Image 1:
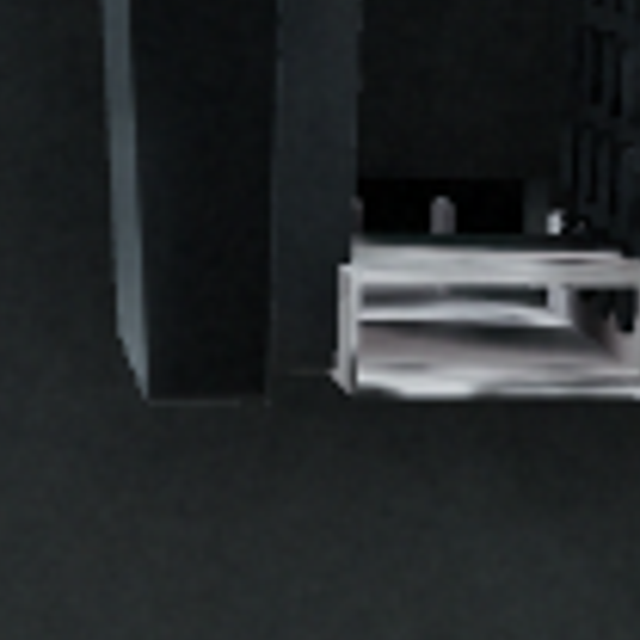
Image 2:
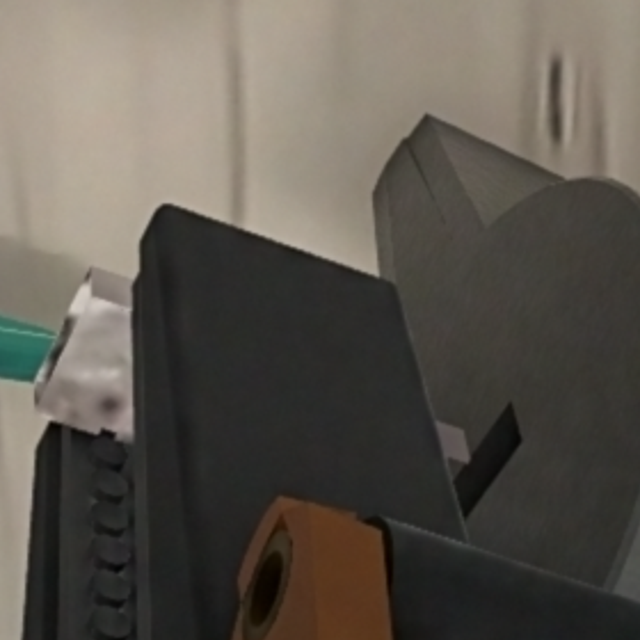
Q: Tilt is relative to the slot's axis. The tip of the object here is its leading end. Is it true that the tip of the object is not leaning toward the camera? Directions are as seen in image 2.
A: No

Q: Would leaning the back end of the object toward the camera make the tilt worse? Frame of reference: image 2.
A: No

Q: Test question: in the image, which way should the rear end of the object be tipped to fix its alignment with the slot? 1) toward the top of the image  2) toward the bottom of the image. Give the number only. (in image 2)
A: 1

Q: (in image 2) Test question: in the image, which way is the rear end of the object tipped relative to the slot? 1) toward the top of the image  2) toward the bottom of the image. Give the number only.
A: 2
